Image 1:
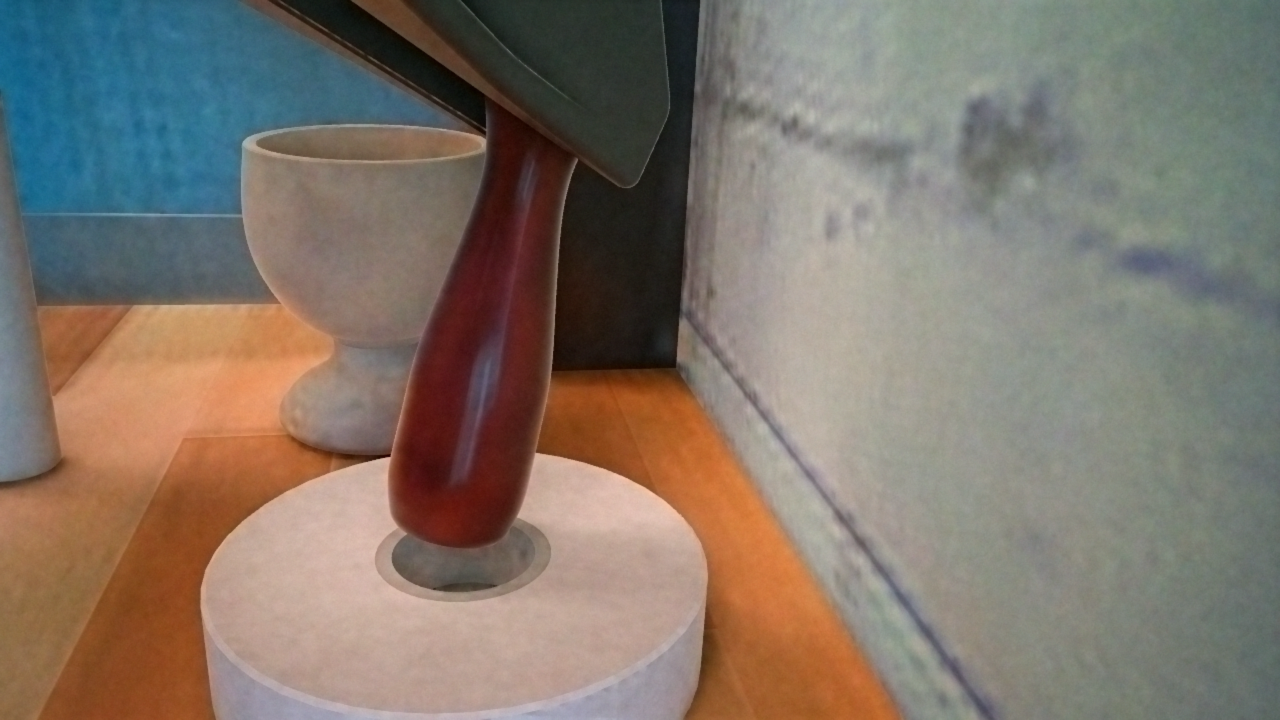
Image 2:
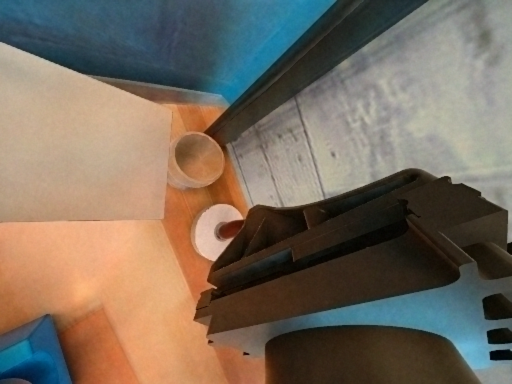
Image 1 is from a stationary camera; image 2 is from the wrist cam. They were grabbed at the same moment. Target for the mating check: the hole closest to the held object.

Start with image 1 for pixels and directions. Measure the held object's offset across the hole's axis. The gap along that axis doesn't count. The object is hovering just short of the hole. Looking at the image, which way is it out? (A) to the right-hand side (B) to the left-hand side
B

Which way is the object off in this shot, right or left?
It's off to the left.

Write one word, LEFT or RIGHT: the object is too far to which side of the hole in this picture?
LEFT

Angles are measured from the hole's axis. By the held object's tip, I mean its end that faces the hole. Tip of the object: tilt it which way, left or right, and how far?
13° to the right

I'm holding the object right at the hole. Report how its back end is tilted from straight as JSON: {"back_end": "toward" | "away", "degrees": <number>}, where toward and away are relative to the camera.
{"back_end": "away", "degrees": 9}
